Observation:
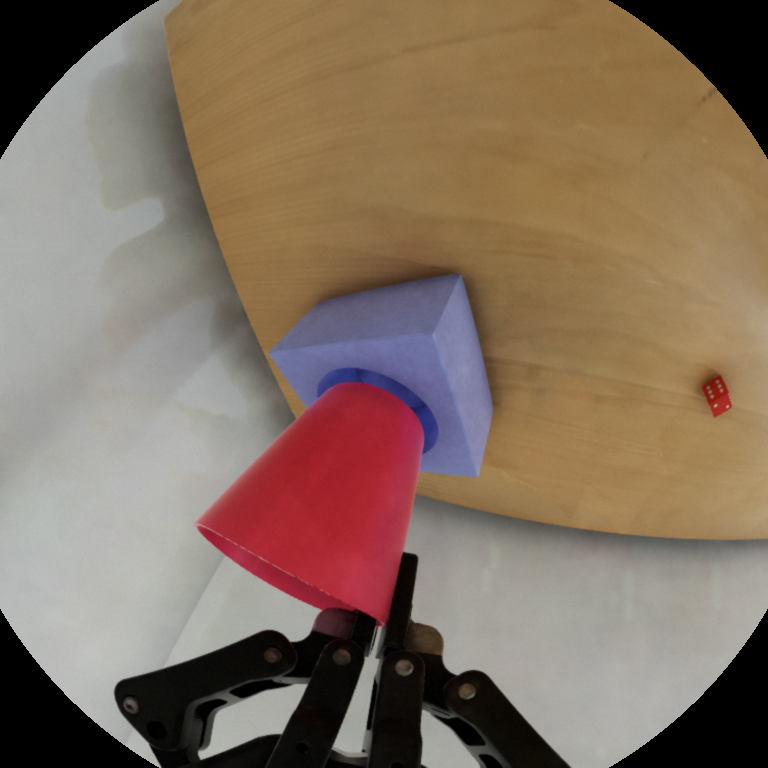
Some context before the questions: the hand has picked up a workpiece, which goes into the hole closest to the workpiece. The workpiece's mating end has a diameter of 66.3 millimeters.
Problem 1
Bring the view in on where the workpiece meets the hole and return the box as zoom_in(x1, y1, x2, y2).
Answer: zoom_in(210, 270, 560, 620)
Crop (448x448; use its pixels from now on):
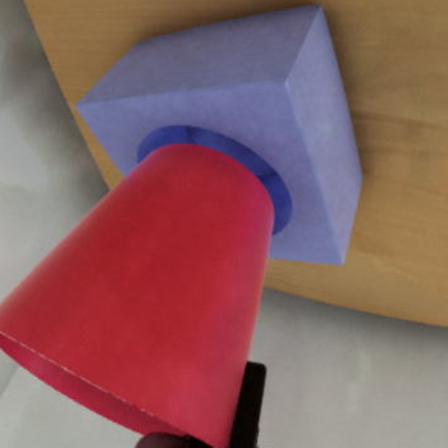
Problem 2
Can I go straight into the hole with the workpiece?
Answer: Not yet. Swing the workpiece's rear end 7° further from the camera, pivoting on its leading end. Then slide it straight in.
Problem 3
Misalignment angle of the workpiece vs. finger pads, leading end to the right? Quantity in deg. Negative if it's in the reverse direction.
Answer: 8
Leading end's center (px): [204, 201]
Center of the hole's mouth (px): [210, 189]
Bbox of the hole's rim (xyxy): [137, 125, 292, 239]
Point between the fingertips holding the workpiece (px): [235, 375]
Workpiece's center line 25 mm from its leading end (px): [178, 249]
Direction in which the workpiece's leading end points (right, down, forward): [0.33, -0.60, 0.73]
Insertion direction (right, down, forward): [0.37, -0.68, 0.64]
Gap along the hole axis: 6 mm
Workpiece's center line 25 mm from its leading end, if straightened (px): [176, 253]
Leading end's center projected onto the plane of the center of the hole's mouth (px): [210, 189]
